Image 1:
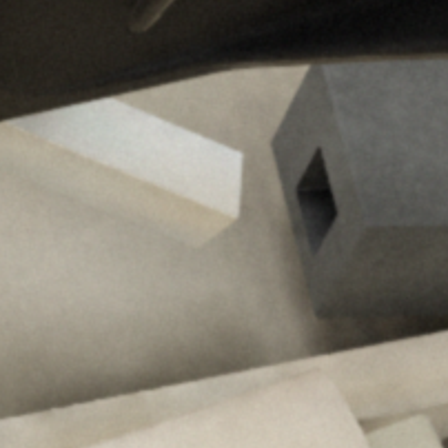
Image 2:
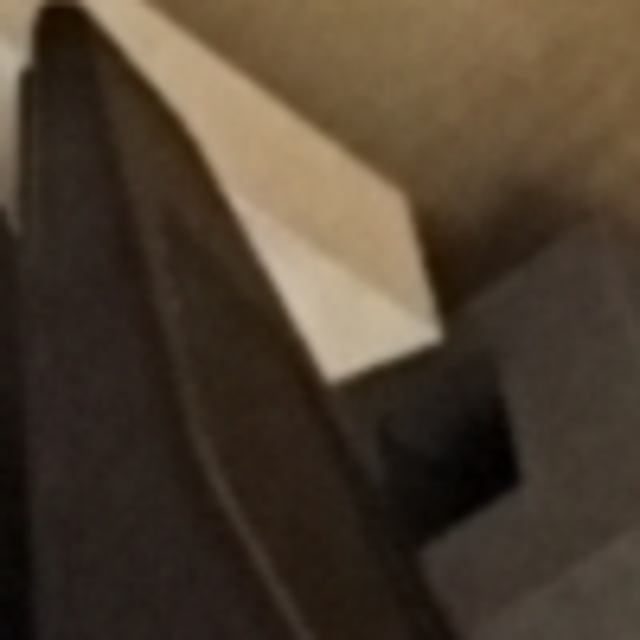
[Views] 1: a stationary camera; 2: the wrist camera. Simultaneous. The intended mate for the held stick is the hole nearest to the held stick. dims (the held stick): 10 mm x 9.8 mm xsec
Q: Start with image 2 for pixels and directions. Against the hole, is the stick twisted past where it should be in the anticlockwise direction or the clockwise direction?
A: clockwise

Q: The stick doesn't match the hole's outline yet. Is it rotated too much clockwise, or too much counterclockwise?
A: It's rotated too much clockwise.

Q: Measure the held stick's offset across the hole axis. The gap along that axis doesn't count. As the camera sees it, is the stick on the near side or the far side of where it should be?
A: the far side

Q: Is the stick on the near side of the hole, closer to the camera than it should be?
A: No

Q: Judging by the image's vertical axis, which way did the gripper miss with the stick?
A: Up

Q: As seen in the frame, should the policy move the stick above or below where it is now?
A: Below

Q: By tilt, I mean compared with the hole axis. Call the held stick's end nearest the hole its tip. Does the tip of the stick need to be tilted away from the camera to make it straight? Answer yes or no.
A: no
